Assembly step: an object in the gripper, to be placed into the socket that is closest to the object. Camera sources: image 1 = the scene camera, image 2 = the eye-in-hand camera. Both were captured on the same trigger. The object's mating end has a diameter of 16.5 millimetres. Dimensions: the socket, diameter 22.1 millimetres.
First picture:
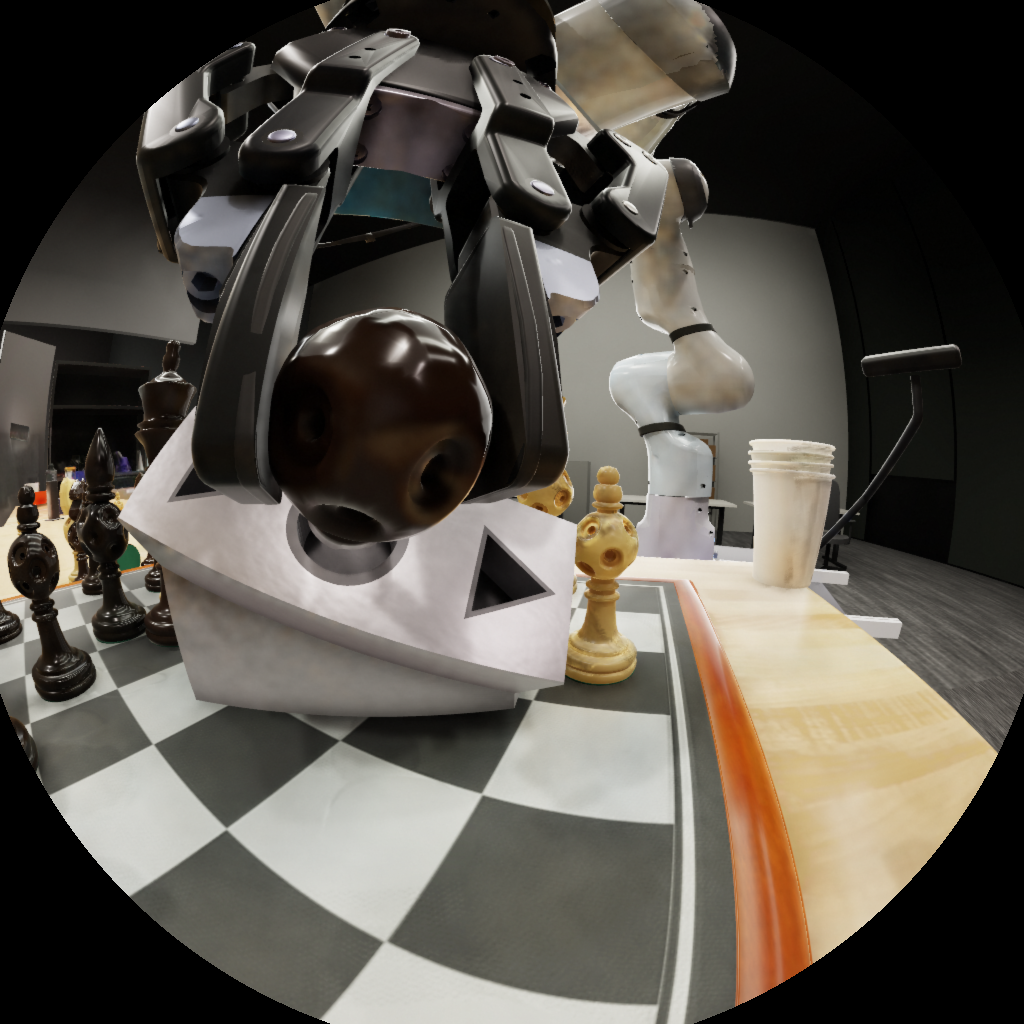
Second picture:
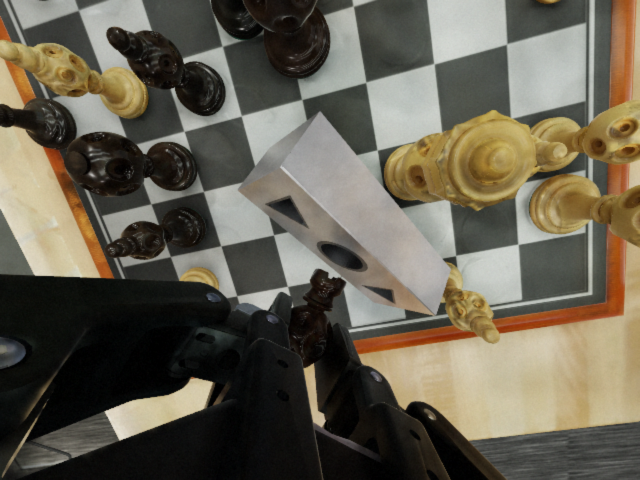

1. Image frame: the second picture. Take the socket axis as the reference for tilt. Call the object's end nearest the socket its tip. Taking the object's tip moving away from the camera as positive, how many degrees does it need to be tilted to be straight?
11°

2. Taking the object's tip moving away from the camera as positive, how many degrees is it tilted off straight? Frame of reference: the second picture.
-11°

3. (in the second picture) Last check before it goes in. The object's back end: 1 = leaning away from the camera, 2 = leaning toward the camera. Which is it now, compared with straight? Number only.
1

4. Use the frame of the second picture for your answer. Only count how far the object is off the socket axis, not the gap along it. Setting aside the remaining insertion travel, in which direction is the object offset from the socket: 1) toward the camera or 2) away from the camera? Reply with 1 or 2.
2

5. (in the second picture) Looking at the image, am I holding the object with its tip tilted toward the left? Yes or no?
Yes

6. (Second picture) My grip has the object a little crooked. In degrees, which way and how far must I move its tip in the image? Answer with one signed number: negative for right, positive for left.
-3°
